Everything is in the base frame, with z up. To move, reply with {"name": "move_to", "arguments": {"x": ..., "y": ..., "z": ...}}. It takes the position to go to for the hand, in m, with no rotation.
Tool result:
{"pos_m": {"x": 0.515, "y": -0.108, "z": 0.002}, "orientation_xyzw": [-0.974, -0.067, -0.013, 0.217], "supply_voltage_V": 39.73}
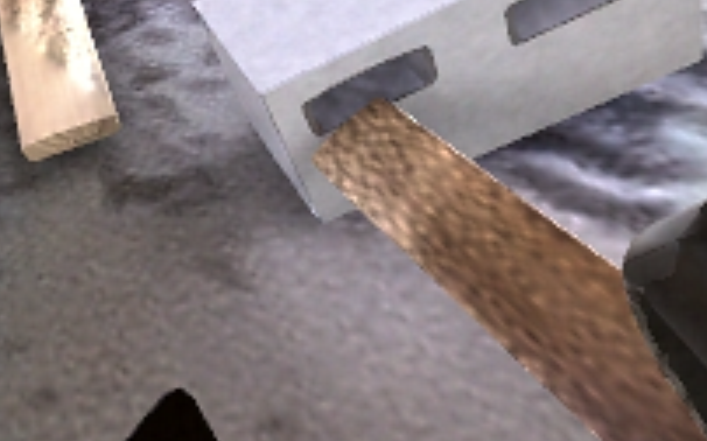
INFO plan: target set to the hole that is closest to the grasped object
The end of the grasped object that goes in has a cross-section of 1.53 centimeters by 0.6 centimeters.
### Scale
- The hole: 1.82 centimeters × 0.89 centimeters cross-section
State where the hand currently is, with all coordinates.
{"x": 0.515, "y": -0.108, "z": 0.002}
